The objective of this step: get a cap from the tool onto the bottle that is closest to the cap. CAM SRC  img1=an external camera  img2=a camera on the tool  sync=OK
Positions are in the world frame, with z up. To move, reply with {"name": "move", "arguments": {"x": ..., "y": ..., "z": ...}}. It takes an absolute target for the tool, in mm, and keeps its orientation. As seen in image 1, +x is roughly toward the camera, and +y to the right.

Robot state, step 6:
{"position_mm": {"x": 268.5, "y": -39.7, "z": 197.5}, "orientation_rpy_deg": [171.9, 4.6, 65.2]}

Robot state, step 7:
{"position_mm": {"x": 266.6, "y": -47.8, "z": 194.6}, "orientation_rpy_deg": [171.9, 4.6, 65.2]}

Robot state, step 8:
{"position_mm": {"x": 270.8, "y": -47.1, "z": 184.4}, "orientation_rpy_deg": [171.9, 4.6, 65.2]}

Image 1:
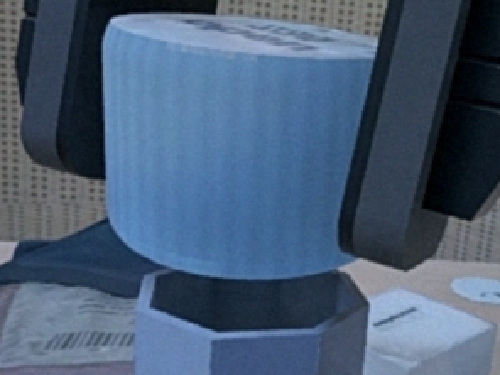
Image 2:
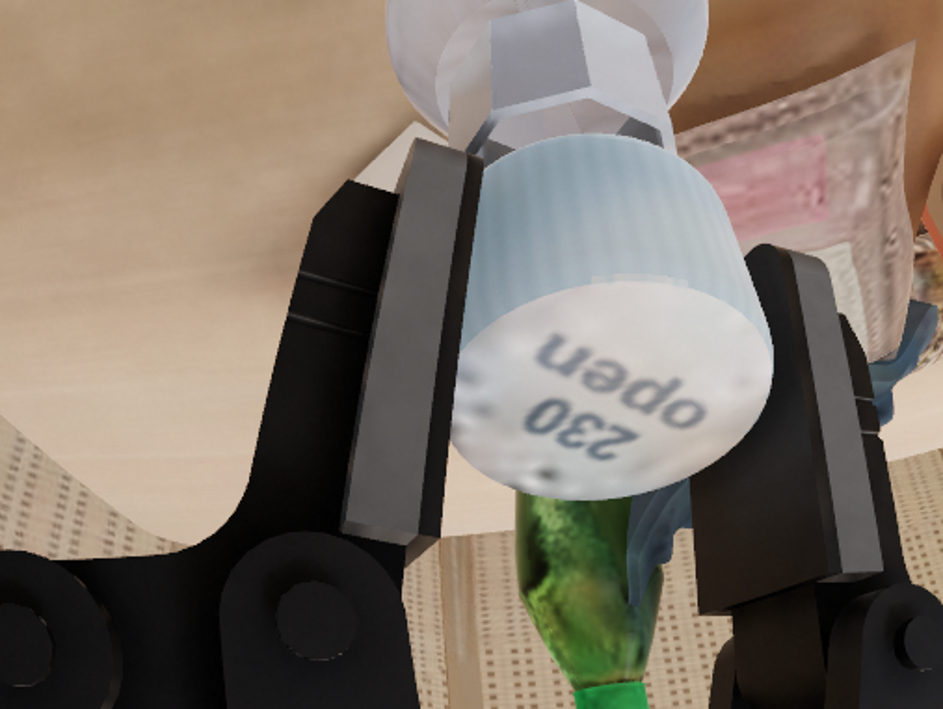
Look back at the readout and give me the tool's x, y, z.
{"x": 270.8, "y": -47.1, "z": 184.4}

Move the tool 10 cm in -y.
{"name": "move", "arguments": {"x": 270.8, "y": -147.1, "z": 184.4}}

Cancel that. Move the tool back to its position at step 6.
{"name": "move", "arguments": {"x": 268.5, "y": -39.7, "z": 197.5}}

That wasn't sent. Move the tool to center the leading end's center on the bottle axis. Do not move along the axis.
{"name": "move", "arguments": {"x": 274.3, "y": -46.5, "z": 184.4}}
